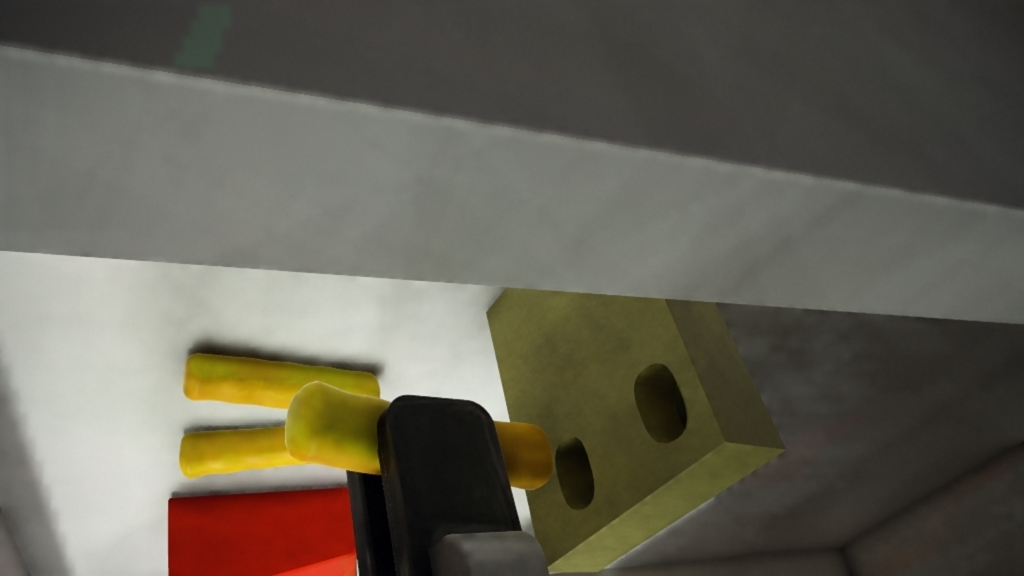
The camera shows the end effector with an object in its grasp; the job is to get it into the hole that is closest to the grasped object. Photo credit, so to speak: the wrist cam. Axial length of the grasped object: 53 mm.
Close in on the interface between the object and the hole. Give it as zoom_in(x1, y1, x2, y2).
zoom_in(270, 126, 720, 576)
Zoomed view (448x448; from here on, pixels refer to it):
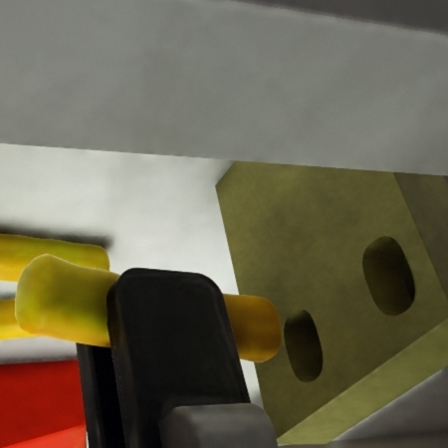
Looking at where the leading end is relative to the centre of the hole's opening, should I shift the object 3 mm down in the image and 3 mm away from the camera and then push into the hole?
No. Tilt the object's rear end 3 degrees down in the image, pivoting on its leading end. Then make that move, and guide it straight in.
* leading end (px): x=272, y=329
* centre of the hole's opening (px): x=302, y=345
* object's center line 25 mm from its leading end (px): x=167, y=312
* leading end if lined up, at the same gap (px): x=261, y=342
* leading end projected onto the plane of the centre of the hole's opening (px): x=313, y=333
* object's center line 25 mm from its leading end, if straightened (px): x=165, y=320
